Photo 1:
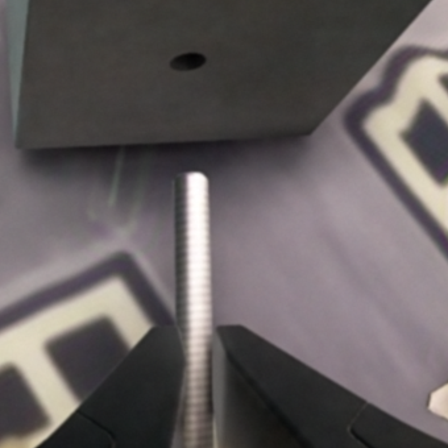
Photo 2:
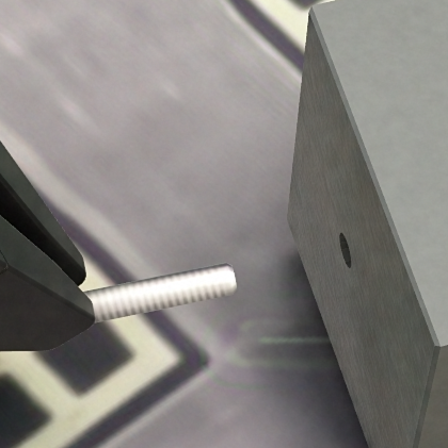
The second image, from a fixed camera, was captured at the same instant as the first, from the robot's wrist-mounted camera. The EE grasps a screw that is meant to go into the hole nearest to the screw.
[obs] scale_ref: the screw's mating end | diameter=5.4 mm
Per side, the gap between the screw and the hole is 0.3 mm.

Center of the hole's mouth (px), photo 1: (187, 62)
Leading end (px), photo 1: (190, 175)
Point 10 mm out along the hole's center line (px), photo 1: (197, 117)
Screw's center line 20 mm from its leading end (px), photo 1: (193, 303)
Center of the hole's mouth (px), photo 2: (345, 250)
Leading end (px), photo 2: (234, 277)
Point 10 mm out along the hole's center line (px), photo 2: (287, 264)
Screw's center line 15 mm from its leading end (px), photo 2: (145, 295)
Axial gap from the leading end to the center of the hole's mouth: 19 mm
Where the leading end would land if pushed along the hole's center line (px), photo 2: (340, 250)
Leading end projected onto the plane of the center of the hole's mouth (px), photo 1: (173, 71)

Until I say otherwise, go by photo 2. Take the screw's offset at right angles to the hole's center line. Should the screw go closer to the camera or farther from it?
Closer

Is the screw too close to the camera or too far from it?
Too far

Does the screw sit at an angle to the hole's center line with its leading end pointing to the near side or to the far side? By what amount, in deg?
7 degrees to the near side

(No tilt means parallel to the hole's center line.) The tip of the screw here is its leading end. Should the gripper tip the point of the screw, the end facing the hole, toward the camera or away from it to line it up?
Away from it

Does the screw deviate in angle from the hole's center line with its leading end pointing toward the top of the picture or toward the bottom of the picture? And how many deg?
2 degrees down

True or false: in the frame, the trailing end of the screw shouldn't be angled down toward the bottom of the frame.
False
